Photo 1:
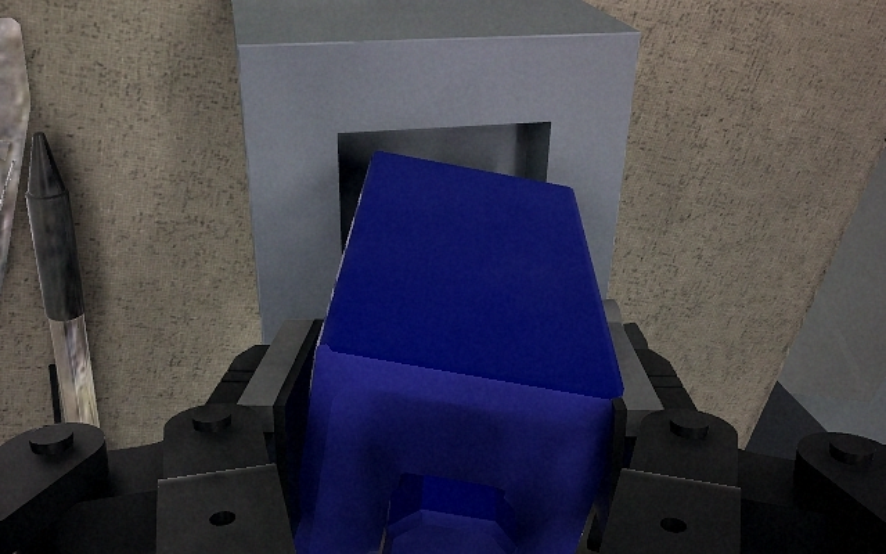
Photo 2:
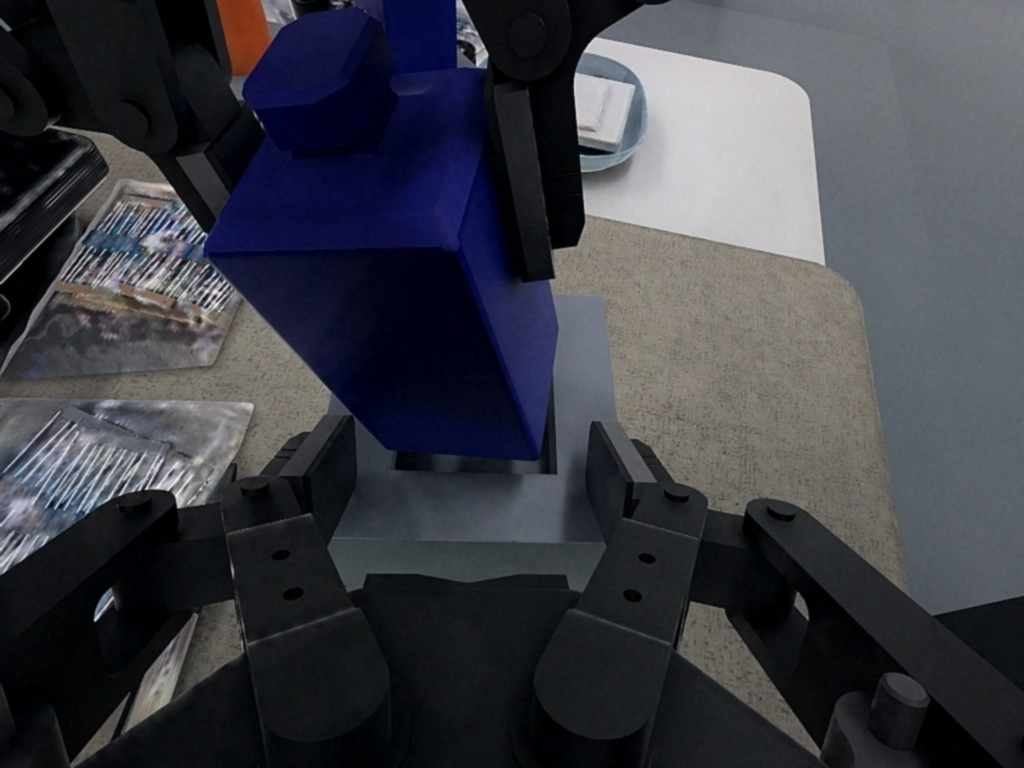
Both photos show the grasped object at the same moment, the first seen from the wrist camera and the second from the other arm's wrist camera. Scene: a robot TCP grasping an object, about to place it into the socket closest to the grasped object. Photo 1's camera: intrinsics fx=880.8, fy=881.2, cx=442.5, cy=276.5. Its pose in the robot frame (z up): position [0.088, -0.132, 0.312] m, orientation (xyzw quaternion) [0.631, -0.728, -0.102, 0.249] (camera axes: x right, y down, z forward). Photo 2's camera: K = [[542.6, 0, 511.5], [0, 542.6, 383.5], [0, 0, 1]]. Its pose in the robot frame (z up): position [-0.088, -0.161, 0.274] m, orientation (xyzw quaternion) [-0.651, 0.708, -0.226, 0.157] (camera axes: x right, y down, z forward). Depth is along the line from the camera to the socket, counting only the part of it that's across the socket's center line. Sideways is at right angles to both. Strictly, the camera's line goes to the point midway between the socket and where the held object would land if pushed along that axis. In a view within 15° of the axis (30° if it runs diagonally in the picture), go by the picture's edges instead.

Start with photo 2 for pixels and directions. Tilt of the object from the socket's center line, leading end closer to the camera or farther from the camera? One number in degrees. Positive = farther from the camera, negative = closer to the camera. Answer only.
0
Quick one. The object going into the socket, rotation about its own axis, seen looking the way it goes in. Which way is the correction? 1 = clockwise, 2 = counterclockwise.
2
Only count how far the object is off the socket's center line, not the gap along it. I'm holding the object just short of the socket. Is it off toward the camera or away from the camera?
It's off toward the camera.
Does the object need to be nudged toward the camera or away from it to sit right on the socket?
Away from it
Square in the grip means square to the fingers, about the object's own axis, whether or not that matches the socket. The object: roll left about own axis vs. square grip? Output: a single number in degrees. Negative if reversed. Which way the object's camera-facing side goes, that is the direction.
11
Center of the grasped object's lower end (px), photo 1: (455,257)
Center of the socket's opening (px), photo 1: (444,226)
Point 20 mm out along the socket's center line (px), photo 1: (466,265)
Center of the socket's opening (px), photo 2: (475,398)
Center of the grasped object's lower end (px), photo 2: (475,386)
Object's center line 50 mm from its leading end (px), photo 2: (416,267)
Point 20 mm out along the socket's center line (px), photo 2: (476,362)
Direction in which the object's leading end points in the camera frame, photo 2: [0.19, 0.51, 0.84]
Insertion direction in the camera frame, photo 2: [-0.07, 0.52, 0.85]
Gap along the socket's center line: 11 mm
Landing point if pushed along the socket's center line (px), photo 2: (474,405)
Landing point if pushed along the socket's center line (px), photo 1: (443,236)
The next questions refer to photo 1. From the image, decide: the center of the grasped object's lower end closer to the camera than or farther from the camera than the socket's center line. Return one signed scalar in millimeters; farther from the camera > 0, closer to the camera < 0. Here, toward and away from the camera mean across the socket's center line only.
2
